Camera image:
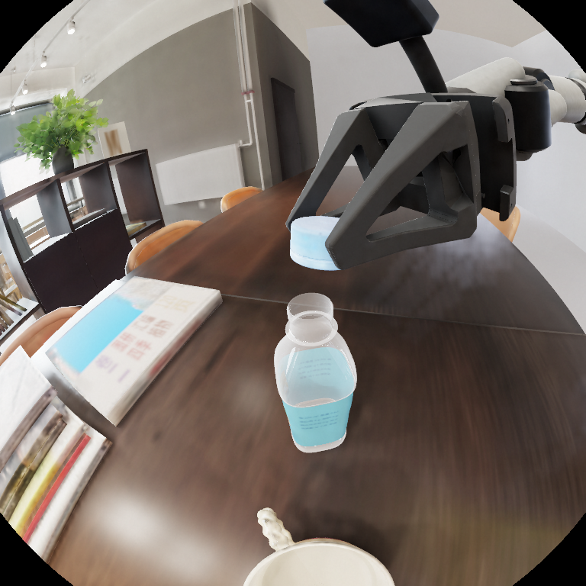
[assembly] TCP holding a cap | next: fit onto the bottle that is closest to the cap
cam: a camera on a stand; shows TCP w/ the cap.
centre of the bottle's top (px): [309, 305]
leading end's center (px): [324, 256]
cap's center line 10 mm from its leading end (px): [325, 235]
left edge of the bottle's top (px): [286, 307]
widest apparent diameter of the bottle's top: 47 px
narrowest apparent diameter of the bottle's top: 28 px
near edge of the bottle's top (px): [310, 321]
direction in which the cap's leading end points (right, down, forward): [-0.02, 0.87, 0.50]
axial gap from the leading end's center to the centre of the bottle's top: 36.9 mm
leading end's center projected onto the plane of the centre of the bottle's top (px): [326, 319]
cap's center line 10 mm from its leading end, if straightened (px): [323, 236]
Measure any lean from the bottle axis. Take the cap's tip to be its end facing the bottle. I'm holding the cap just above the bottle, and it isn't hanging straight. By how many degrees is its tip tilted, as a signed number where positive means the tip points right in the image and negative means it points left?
-7°
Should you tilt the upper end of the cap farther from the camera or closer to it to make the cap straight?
closer
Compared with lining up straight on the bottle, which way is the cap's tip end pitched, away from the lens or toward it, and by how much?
Toward the lens, 4°
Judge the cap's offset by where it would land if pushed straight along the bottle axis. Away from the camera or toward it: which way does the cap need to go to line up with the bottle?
away
